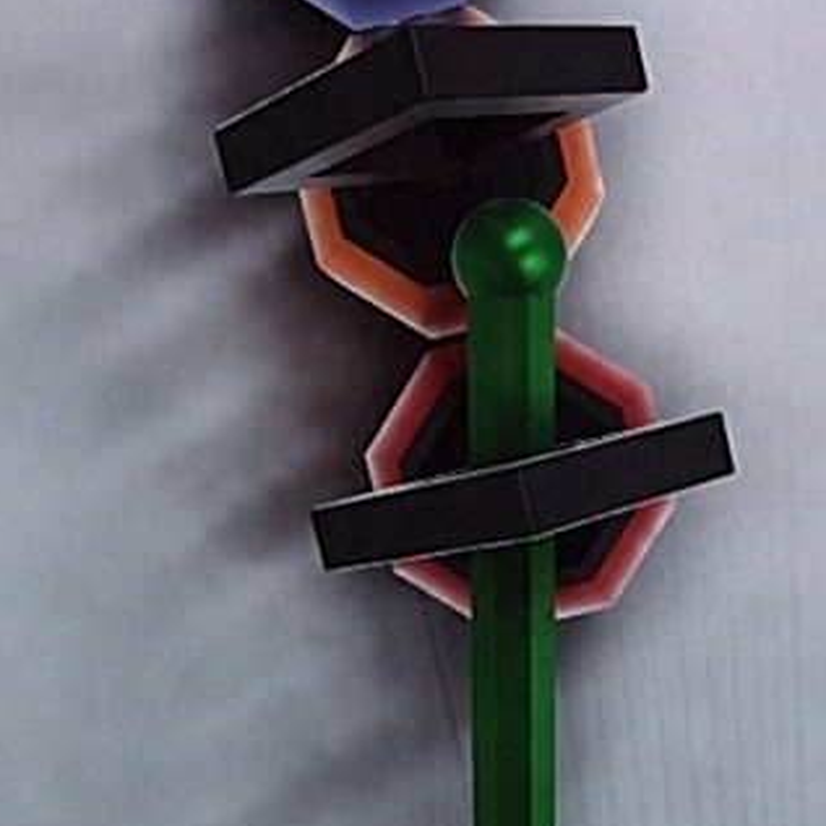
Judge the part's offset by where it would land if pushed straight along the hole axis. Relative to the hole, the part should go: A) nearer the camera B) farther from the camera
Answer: A
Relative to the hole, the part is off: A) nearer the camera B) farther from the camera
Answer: B
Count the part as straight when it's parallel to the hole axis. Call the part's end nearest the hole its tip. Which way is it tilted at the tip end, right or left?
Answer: right
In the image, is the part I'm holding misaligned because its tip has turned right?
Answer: Yes
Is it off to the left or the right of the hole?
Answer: right
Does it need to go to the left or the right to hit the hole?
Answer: left
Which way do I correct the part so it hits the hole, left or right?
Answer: left
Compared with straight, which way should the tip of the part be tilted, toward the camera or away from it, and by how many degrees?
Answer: Away from the camera, 5°
